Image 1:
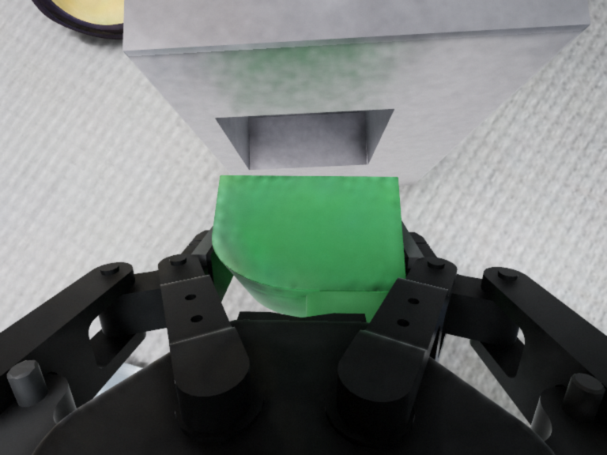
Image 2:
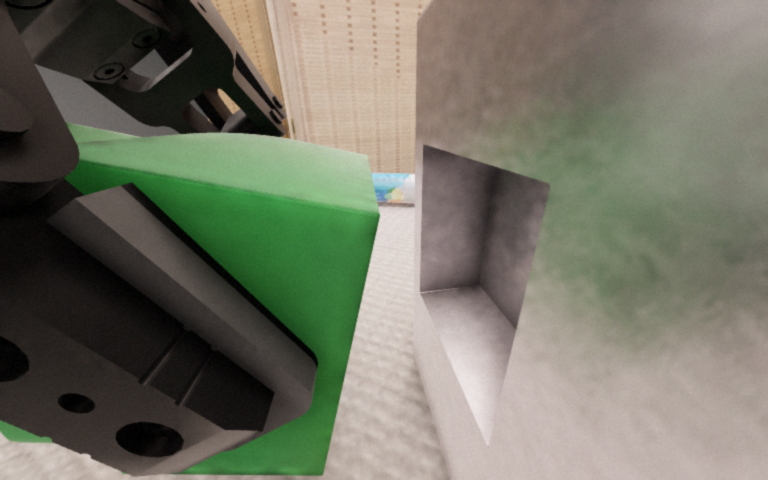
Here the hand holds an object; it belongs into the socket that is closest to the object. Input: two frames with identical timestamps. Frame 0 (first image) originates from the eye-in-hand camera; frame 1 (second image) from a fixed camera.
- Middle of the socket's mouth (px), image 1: (306, 145)
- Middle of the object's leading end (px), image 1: (309, 212)
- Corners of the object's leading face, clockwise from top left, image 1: (219, 174), (398, 176), (372, 239), (250, 237)
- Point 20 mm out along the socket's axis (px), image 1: (308, 190)
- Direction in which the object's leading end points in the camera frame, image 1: [0.03, -0.93, 0.37]
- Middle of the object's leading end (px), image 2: (350, 282)
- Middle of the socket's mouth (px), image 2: (449, 267)
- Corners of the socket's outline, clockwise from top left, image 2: (423, 144), (550, 183), (488, 448), (419, 292)
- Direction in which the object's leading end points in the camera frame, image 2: [0.97, 0.16, 0.16]
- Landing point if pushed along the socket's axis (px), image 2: (449, 270)
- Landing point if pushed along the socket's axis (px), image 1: (307, 146)
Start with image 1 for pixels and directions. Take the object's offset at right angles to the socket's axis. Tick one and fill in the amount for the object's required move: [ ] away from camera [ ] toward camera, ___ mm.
Toward camera, 1.0 mm
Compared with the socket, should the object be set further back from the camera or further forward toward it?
Further forward
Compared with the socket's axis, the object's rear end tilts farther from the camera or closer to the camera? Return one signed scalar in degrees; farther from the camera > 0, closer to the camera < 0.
-14
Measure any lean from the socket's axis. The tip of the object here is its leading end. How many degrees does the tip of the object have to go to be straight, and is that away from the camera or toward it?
14°, toward the camera
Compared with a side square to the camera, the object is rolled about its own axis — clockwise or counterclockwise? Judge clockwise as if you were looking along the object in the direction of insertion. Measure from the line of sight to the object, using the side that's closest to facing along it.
Counterclockwise
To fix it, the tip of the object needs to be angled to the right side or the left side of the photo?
It needs to be angled to the left side.
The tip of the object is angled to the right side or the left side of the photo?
It is angled to the right side.
